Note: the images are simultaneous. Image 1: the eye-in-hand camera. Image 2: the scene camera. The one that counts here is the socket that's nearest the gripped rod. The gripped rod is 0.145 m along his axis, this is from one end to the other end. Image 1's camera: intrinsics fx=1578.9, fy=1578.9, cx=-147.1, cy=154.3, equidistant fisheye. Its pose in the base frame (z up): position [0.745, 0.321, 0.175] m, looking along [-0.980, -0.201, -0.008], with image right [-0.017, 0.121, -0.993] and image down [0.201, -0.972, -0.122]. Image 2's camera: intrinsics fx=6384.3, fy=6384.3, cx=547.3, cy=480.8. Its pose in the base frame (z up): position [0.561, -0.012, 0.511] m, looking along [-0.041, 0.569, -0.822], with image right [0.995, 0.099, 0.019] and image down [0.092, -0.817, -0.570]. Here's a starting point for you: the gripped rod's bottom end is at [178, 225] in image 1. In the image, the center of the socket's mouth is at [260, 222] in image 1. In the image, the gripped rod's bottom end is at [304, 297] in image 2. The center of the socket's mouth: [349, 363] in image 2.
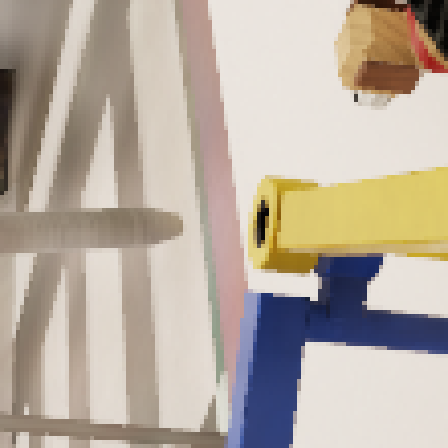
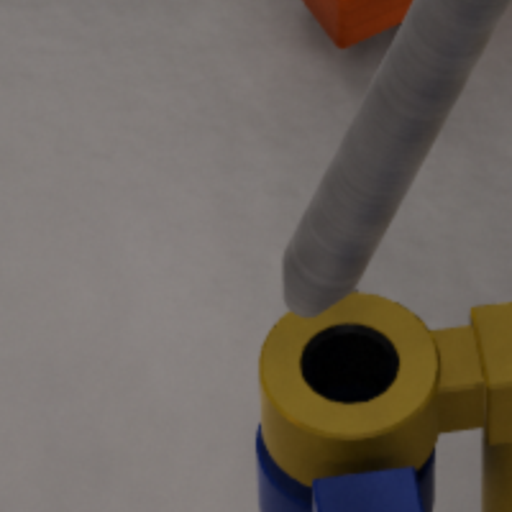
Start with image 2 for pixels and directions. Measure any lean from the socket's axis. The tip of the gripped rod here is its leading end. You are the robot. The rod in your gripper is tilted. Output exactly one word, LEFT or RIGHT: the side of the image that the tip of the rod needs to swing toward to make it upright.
RIGHT
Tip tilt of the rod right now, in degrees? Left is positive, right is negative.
+15°
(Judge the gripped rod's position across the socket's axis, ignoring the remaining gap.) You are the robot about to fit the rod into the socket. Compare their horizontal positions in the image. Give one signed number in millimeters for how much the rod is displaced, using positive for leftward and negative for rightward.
+3.3 mm
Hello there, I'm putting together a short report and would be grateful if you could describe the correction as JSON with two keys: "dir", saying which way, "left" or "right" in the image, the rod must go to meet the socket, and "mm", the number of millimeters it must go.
{"dir": "right", "mm": 3.3}
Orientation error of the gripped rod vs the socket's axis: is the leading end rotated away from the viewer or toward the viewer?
Away
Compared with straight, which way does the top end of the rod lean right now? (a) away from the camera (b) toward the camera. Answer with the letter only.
b
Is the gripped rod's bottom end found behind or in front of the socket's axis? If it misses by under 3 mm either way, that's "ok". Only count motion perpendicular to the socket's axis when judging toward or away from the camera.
ok
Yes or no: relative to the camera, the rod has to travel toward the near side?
No
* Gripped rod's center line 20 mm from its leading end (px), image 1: [53, 231]
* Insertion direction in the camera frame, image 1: [0.99, 0.12, 0.01]
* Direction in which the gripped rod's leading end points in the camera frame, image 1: [0.97, -0.02, 0.26]
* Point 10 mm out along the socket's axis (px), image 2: [349, 285]
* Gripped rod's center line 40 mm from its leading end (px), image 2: [448, 27]
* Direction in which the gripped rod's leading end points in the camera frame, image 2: [-0.28, 0.45, 0.85]
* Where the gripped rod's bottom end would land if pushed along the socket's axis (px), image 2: [306, 386]
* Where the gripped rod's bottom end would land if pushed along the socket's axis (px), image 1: [253, 234]
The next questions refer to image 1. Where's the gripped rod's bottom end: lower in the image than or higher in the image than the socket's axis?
Lower
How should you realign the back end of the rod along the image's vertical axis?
Tilt it up
